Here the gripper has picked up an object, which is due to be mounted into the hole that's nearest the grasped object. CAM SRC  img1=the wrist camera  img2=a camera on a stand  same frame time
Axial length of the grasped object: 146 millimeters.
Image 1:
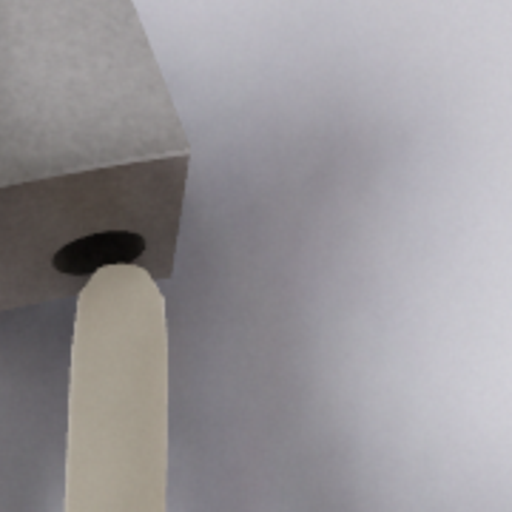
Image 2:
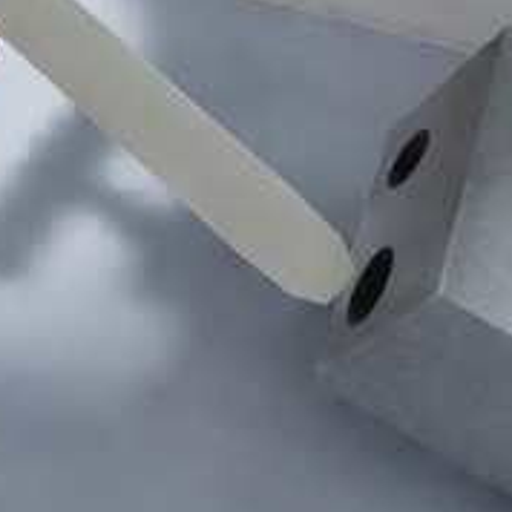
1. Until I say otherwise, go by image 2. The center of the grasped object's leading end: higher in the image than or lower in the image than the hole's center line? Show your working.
Leading end at (340, 287), hole at (370, 285)
Gap along the axis ≈ 3.5 mm
Pushed straight in, it lands at (363, 300)
Its miss has a component of 16.0 px down in the image
Scale that way ≈ 7.48 px/mm
Offset = 16.0 / 7.48 = 2.1 mm
=> Lower
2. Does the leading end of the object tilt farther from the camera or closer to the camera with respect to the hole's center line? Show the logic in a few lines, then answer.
If it were straight, the object would be seen about 73° from end-on
It's seen about 82° from end-on
Its tail end leans 82 - 73 = 9° farther from the camera, so its leading end points closer to the camera
=> Closer
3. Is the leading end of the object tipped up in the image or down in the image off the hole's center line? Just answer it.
Down
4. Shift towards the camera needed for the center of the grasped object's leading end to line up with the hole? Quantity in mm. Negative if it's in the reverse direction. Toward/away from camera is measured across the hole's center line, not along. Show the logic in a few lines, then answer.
Image 2: leading end at (340, 287), hole at (370, 285)
Image 1: leading end at (121, 273), hole at (99, 253)
Let g be the gap along the axis, d the offset away from image 2's camera, and s the offset downward in image 2
s ≈ 2.1 mm
In image 2 it looks 3.1 mm out along the axis: 0.95 g + 0.31 d = 3.1
In image 1 it looks 2.1 mm across the axis (right is positive): -0.73 d + 0.69 s = 2.1
Solving: g = 3.6 mm, d = -0.9 mm
=> -0.9
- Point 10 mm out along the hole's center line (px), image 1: (117, 315)
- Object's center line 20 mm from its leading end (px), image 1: (118, 407)
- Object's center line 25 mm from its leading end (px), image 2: (196, 159)
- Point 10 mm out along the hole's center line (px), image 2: (303, 247)
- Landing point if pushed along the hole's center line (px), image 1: (115, 252)
